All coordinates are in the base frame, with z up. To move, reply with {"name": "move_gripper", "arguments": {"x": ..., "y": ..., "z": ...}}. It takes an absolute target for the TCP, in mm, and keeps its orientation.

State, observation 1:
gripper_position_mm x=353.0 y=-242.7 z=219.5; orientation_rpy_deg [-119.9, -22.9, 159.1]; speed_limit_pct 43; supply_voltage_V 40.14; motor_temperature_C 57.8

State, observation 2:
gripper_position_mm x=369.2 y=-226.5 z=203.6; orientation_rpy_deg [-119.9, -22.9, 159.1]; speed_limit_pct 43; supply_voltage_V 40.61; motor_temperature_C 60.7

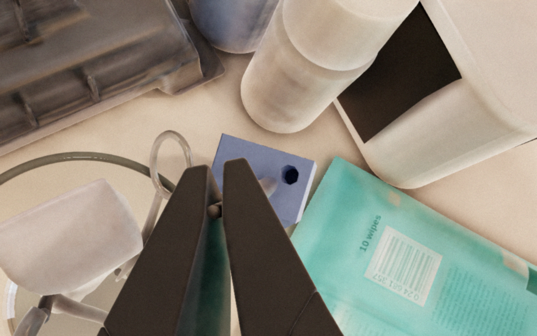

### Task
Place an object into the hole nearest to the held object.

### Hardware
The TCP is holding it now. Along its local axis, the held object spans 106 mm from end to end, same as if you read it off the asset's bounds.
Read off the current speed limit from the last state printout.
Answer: 43%

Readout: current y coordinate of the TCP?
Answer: -226.5
